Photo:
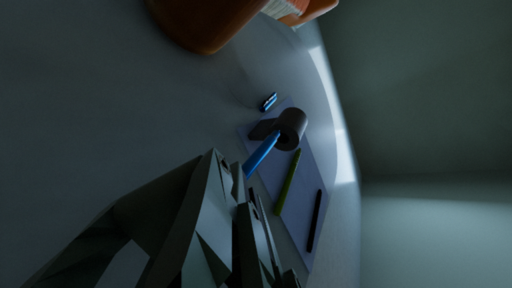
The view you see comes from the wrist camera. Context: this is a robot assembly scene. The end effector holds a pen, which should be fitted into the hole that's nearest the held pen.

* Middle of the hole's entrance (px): [282, 138]
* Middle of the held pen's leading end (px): [279, 130]
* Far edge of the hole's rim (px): [279, 142]
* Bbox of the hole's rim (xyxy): [276, 132, 289, 143]
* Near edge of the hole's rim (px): [285, 133]
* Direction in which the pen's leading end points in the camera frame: [0.44, -0.47, 0.76]
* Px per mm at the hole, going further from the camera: 0.6
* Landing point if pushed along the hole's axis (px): [279, 129]
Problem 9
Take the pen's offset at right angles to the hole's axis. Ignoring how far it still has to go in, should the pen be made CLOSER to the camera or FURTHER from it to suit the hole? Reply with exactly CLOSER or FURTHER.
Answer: FURTHER
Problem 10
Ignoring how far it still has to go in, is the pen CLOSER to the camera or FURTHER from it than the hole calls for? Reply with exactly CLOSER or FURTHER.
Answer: CLOSER
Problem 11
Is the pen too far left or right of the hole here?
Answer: left
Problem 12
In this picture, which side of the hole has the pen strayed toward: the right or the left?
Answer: It has strayed toward the left.
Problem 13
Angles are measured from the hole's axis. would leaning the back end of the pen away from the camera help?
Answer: yes
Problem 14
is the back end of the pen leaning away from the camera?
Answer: no
